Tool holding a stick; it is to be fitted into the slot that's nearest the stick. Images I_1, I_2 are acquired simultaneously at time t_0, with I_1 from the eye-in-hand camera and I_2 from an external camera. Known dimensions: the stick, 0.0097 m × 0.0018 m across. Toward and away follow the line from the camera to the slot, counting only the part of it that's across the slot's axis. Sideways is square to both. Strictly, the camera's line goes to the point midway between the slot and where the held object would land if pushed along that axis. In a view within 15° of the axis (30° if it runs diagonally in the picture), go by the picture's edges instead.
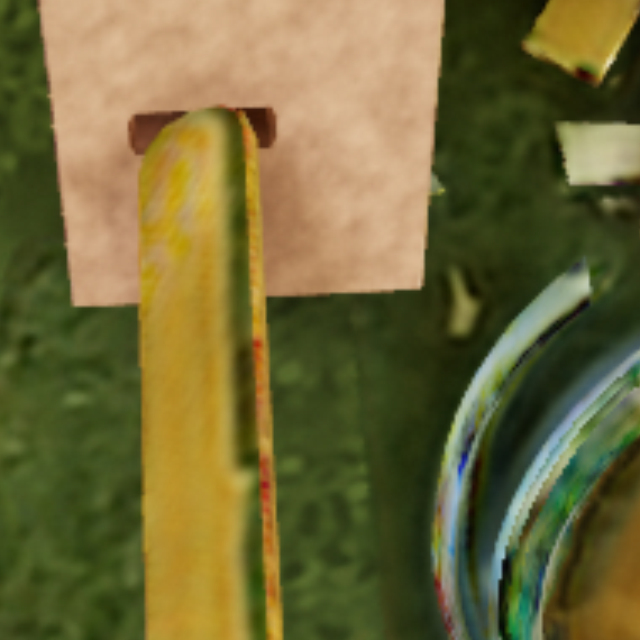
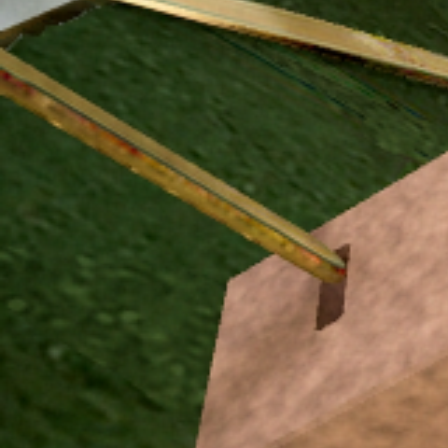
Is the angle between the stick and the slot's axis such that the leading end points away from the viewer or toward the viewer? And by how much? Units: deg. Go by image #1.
Toward, 13.1°
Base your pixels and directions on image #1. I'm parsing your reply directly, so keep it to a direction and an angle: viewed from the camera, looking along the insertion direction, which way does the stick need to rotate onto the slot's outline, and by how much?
clockwise 26.8°
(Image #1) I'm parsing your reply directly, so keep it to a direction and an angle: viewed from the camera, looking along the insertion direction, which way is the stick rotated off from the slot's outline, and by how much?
counterclockwise 26.8°
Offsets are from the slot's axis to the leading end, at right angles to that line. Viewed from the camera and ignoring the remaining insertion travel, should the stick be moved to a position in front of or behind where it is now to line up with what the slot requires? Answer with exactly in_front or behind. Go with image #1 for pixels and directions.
behind
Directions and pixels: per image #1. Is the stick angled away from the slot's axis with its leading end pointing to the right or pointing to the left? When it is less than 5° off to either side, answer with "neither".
neither
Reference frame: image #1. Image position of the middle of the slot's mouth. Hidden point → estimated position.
[202, 130]
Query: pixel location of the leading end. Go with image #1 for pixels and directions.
[195, 115]
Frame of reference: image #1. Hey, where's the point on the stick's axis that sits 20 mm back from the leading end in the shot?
[202, 329]
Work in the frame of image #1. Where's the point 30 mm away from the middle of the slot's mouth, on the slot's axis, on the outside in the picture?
[220, 389]
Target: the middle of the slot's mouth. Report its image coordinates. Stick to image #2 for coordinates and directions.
[333, 286]
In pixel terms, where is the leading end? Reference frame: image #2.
[343, 273]
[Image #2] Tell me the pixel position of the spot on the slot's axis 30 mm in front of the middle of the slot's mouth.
[97, 79]
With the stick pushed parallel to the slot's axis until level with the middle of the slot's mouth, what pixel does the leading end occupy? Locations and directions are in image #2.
[345, 275]
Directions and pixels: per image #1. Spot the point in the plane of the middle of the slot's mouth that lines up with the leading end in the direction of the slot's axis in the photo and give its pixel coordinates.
[194, 113]
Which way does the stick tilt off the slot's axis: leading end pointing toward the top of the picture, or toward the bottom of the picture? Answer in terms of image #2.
Up
